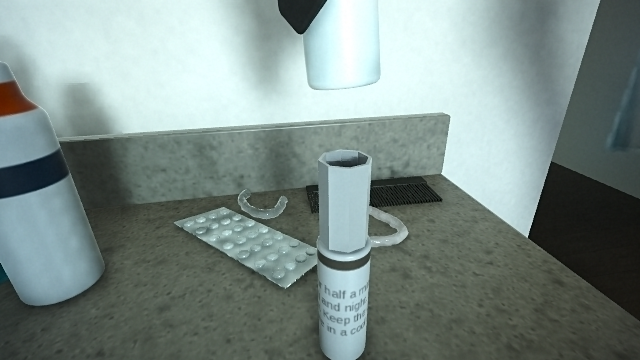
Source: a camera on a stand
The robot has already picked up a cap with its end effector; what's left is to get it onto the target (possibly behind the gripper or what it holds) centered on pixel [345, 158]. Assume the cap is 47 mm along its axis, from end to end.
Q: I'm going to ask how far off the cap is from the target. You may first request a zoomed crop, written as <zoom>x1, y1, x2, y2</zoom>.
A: <zoom>230, 0, 510, 280</zoom>
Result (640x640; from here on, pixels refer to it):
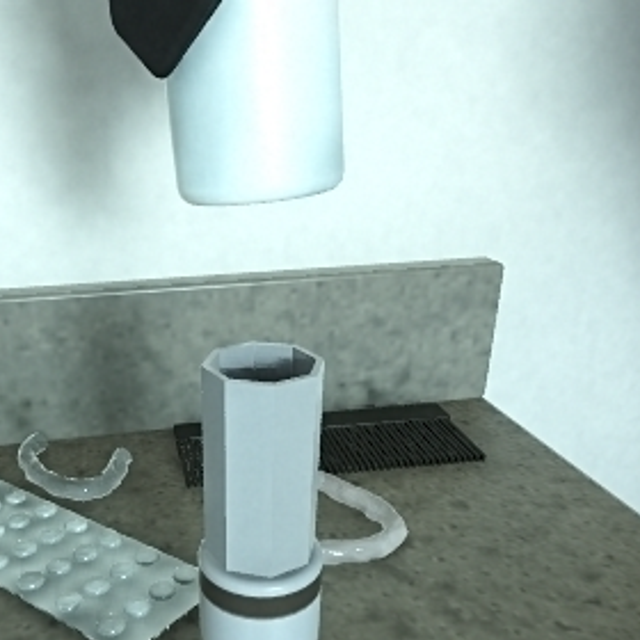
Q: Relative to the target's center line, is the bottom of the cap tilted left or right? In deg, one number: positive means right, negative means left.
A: 5
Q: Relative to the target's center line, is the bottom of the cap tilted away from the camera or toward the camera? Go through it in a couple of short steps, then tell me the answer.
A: If it were straight, the cap would be seen about 82° from end-on
It's seen about 84° from end-on
Its tail end leans 84 - 82 = 2° away from the camera, so its bottom points toward the camera
So: toward
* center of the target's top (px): [262, 362]
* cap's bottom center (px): [261, 194]
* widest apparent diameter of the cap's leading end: 164 px
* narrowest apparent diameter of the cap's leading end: 19 px
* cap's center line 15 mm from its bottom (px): [254, 105]
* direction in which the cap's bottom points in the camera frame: [0.11, 0.92, 0.38]
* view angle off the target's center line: 69°
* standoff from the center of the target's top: 32.2 mm
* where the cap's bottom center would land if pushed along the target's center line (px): [258, 361]
